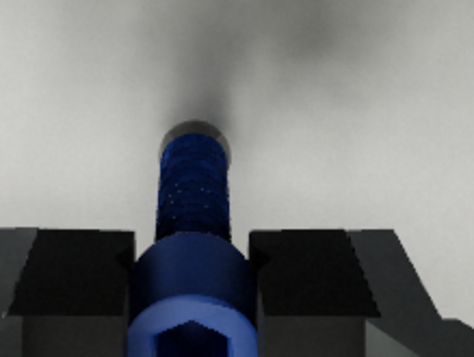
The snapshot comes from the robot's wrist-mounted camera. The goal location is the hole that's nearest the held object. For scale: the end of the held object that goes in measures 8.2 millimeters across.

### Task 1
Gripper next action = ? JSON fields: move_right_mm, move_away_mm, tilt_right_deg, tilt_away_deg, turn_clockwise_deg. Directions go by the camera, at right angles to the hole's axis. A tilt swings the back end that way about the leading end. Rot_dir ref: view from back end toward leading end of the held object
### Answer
{"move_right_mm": 0.1, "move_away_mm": 0.4, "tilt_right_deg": 0, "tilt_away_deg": -11, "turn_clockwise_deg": 0}
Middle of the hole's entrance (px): (194, 156)
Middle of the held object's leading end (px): (193, 160)
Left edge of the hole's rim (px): (159, 156)
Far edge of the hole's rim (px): (194, 192)
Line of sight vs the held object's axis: 34°
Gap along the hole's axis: 2.1 mm
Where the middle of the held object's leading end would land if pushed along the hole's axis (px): (193, 153)
